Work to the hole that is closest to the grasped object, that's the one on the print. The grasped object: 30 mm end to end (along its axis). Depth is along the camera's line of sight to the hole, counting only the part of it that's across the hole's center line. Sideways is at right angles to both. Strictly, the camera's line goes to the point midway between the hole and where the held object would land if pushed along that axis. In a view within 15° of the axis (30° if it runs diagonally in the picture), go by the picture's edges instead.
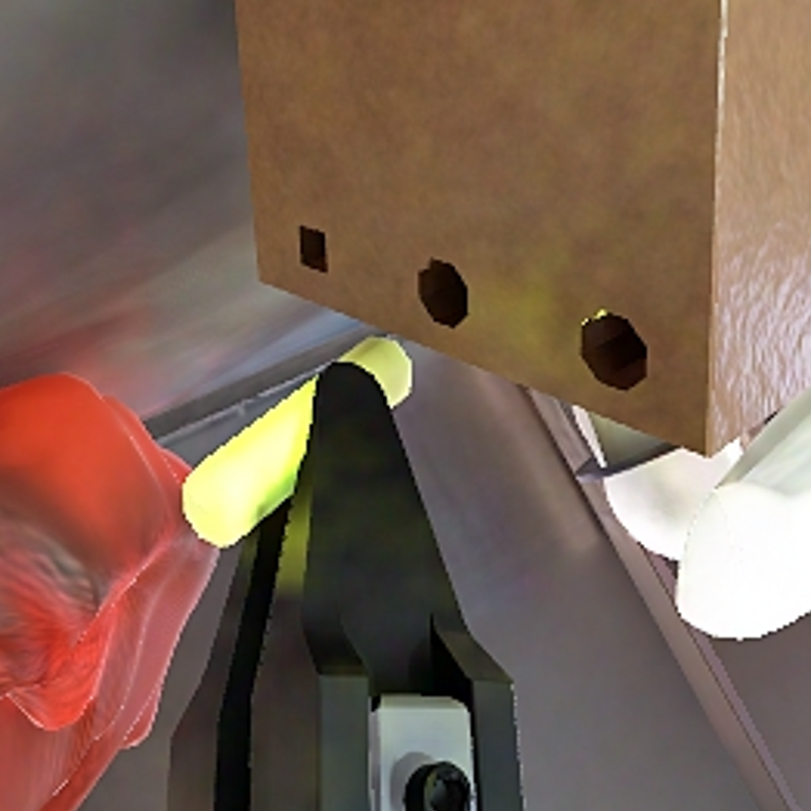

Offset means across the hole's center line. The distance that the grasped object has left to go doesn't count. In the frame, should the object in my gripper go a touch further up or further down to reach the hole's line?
up
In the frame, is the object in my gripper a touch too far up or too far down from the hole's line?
down
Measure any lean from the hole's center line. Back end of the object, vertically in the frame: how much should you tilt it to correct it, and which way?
11°, up
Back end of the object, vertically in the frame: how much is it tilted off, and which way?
11°, down
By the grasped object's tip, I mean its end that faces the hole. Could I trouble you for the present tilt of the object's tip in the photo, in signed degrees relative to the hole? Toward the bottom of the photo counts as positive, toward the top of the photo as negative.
-11°
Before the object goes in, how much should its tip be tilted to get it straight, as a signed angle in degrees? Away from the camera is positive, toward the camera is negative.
-5°
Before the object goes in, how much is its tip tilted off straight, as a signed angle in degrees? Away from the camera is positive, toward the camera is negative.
+5°
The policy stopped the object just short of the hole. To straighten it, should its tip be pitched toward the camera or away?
Its tip should be pitched toward the camera.
